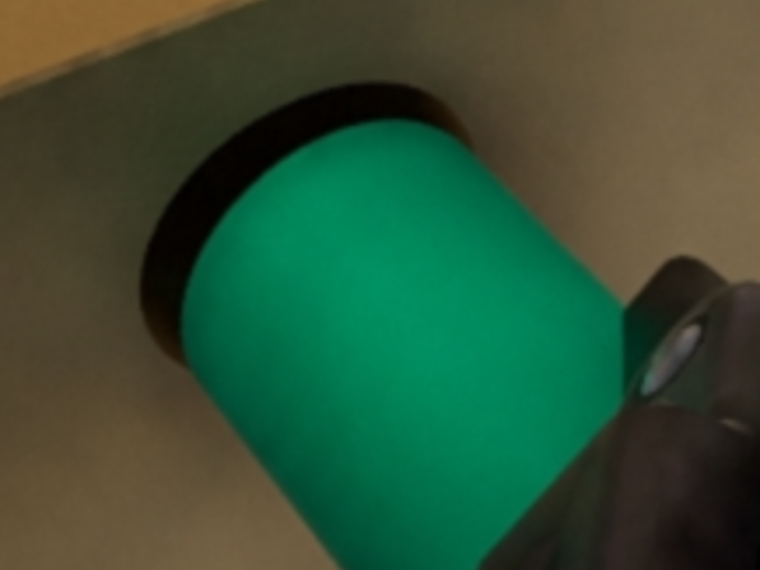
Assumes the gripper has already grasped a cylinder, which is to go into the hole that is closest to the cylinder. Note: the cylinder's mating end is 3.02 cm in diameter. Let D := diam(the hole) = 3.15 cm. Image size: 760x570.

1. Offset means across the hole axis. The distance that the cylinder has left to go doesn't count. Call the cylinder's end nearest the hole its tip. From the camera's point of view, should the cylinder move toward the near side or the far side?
Toward the near side.

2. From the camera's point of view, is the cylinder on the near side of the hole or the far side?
The far side.

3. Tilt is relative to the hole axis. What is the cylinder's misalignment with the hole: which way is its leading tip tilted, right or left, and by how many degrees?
Left, 4 degrees

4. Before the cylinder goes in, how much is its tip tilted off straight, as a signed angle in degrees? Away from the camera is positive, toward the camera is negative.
+2°

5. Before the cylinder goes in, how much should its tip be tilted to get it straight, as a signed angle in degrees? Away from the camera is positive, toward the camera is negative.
-2°
